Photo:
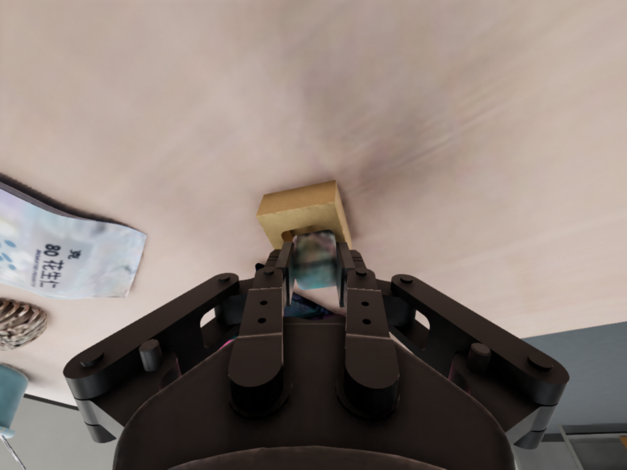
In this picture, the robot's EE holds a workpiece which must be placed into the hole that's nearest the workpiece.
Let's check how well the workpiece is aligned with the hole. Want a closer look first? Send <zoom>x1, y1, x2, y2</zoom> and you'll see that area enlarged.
<zoom>260, 190, 370, 300</zoom>
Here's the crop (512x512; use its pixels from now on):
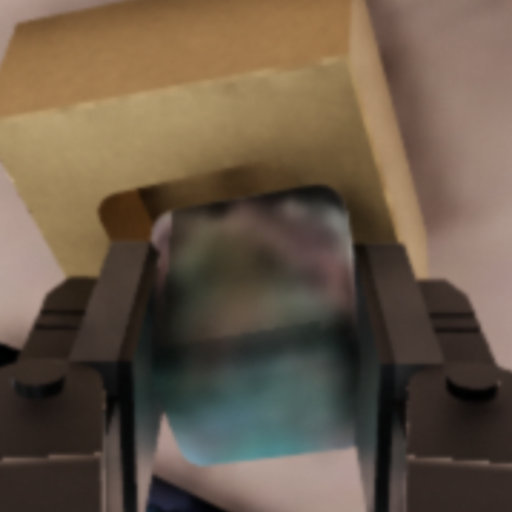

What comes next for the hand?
Tilt the workpiece's tail end 4° left, pivoting on its leading end. Twist it 5° counterclockwise, as seen from its tail end. Shift the workpiece 0.59 cm left and 0.21 cm away from the camera. Then guide it straight in.

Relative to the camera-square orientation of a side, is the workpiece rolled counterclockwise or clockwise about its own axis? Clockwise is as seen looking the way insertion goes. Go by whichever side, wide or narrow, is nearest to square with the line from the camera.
Counterclockwise

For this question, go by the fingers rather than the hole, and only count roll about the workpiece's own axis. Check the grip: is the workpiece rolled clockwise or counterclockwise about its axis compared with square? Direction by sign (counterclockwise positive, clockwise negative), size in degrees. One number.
11
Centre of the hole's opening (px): (217, 252)
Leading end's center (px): (260, 253)
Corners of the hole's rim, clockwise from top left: (83, 190), (287, 156), (341, 310), (157, 334)
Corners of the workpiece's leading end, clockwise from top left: (149, 198), (337, 174), (362, 304), (193, 324)
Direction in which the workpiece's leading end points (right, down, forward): [0.01, -0.71, 0.71]
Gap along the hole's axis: 0.12 cm
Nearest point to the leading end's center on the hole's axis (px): (216, 259)
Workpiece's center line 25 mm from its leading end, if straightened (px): (245, 400)
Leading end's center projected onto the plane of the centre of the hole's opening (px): (261, 247)
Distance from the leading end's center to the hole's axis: 0.62 cm
